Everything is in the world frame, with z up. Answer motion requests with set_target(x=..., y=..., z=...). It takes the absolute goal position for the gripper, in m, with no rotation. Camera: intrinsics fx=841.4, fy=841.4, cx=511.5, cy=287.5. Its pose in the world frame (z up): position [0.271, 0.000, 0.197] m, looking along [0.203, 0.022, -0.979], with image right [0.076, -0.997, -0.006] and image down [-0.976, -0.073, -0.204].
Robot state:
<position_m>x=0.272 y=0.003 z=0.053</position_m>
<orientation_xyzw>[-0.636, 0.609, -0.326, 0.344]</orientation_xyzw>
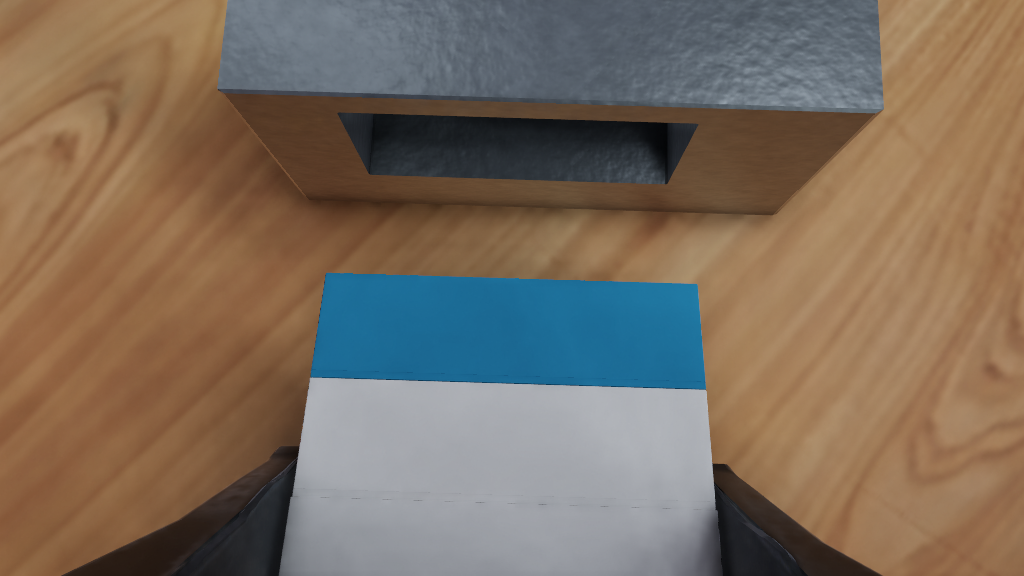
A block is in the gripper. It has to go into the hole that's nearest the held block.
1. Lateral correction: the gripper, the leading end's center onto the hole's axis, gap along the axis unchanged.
set_target(x=0.272, y=0.003, z=0.049)
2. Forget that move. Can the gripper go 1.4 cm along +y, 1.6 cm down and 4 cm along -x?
set_target(x=0.232, y=0.017, z=0.037)
